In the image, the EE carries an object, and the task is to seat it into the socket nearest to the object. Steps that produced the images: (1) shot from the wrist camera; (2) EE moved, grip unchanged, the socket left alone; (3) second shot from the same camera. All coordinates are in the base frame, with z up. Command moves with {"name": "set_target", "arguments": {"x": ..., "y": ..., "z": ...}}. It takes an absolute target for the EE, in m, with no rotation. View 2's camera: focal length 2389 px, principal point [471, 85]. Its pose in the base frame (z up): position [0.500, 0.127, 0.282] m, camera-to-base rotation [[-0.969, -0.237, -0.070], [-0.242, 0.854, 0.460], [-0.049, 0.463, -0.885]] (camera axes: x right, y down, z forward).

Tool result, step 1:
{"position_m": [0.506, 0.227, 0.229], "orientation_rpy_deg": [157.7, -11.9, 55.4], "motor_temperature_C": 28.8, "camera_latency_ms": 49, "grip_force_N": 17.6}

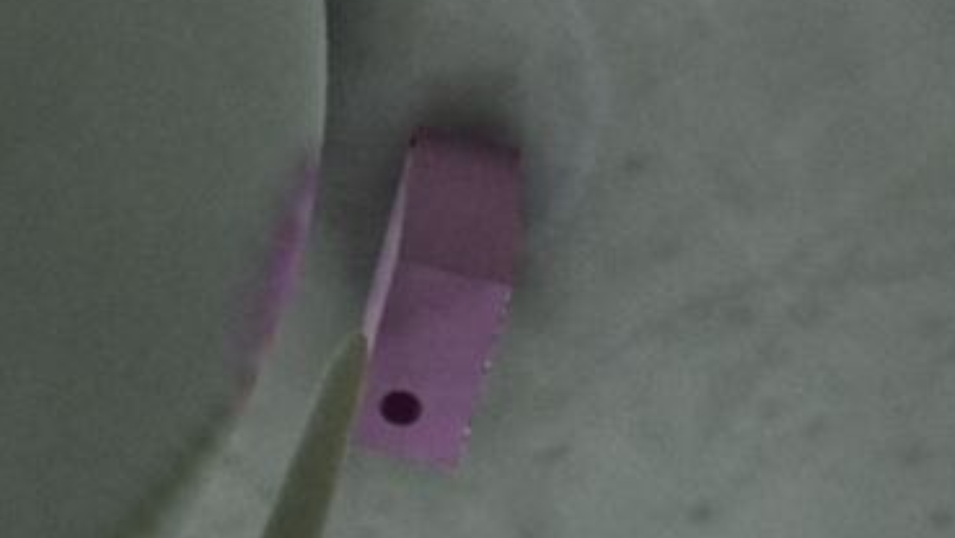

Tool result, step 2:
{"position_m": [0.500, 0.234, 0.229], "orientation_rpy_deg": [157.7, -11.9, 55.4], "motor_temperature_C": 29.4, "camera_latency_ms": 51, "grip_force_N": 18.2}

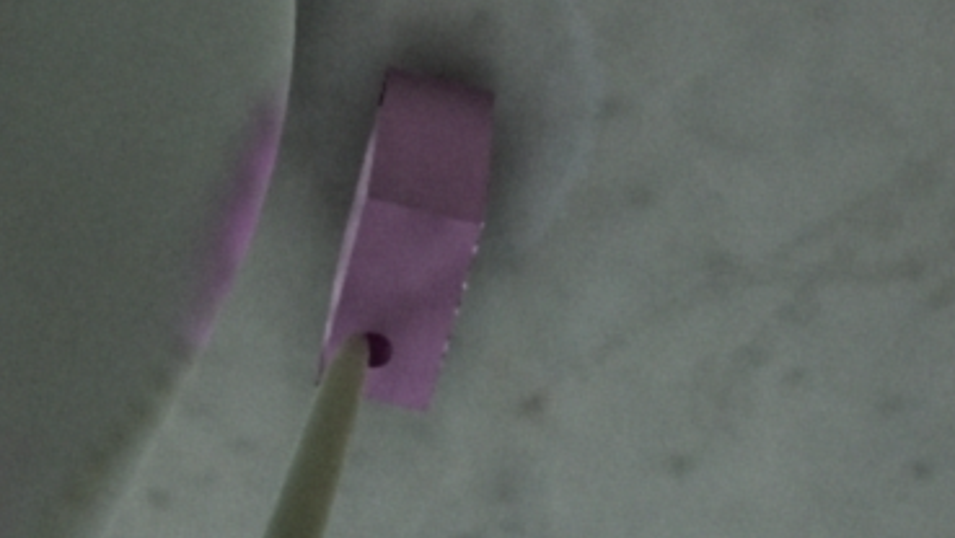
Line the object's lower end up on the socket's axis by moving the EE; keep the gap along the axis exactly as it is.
{"name": "set_target", "arguments": {"x": 0.498, "y": 0.236, "z": 0.229}}
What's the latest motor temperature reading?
29.4 C
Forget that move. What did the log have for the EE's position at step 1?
[0.506, 0.227, 0.229]
